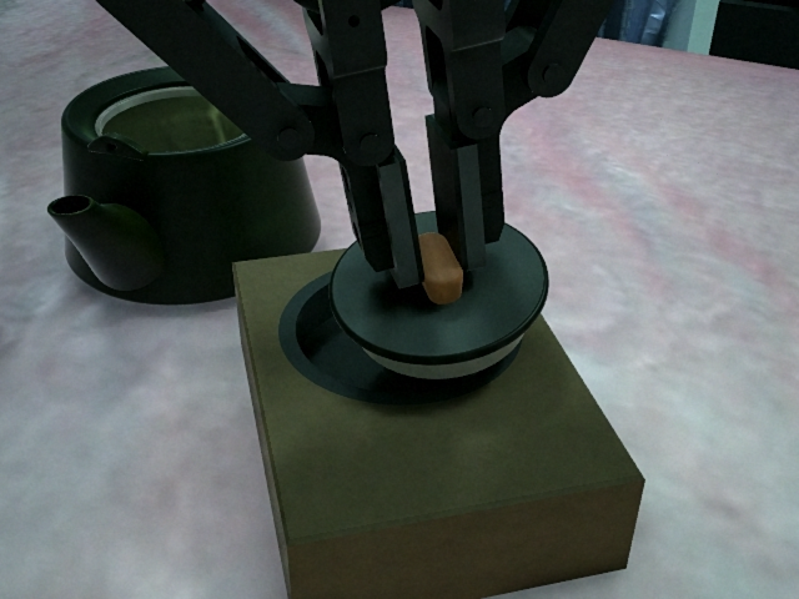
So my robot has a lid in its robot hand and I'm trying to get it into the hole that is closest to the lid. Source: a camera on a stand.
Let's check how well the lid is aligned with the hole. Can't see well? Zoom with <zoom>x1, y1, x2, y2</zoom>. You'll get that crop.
<zoom>260, 20, 710, 470</zoom>
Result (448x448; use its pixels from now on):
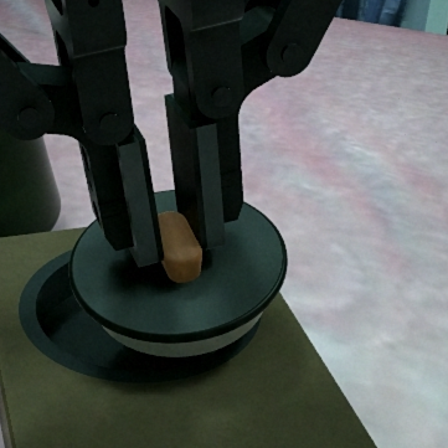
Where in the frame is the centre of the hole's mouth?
[140, 302]
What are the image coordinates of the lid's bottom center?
[179, 292]
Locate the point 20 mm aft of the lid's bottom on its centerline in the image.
[175, 239]
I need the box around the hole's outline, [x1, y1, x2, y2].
[36, 245, 244, 370]
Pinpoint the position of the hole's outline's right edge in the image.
[244, 305]
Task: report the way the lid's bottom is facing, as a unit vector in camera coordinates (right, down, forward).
[0.09, 0.72, 0.69]
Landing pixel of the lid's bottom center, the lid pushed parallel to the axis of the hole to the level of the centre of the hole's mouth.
[179, 312]
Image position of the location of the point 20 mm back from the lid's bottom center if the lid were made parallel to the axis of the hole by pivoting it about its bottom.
[182, 231]
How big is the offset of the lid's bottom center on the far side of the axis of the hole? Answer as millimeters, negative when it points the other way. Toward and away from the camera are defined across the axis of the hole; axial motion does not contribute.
-4.0
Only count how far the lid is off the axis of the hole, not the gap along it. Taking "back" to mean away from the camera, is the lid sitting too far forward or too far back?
too far forward
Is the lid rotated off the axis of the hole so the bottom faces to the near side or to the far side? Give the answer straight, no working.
Far side
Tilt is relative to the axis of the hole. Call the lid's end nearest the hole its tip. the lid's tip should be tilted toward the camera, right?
yes
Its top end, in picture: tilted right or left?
left
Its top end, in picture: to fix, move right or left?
right
